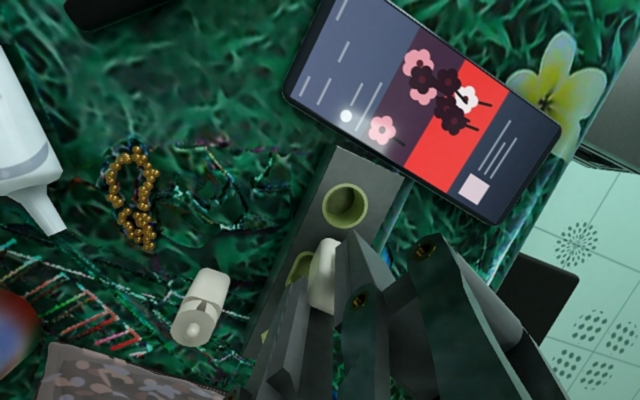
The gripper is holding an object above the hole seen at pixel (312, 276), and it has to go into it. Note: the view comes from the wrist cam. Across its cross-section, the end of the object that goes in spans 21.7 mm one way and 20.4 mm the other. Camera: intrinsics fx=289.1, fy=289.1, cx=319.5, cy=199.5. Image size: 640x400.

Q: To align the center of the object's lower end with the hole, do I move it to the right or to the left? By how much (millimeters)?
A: left, 13.5 mm
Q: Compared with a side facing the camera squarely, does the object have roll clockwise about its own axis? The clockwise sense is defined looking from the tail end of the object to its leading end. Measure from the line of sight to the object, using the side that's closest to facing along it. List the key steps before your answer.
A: Across its leading end, its midline runs from [315, 252] to [349, 266]
Square to the camera, that would run from [313, 260] to [350, 258]
So it's rolled about 28° clockwise
Final answer: yes
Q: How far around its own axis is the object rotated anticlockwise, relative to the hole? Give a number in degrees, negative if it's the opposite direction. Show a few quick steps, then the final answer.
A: Across its leading end, its midline runs from [315, 252] to [349, 266]
Matched to the hole, that would run from [315, 252] to [348, 266]
So it's rolled about 1° anticlockwise
Final answer: +1
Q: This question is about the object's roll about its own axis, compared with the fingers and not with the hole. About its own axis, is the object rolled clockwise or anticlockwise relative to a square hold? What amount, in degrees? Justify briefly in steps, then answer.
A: Across its leading end, its midline runs from [315, 252] to [349, 266]
Square in the fingers, that would run from [319, 246] to [344, 271]
So it's rolled about 23° anticlockwise
Final answer: anticlockwise, 23°
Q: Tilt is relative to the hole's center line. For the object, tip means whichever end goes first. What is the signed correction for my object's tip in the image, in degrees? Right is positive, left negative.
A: -9°
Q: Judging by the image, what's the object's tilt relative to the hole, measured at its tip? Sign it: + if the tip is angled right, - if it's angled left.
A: 9°
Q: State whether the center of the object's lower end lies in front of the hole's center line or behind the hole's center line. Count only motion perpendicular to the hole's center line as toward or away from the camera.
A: in front
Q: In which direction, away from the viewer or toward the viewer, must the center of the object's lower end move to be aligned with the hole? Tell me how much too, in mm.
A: away, 7.6 mm
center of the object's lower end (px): [332, 259]
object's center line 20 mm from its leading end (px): [333, 278]
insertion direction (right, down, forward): [-0.14, -0.23, 0.96]
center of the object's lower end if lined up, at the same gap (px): [312, 279]
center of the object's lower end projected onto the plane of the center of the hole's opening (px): [331, 256]
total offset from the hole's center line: 15.5 mm
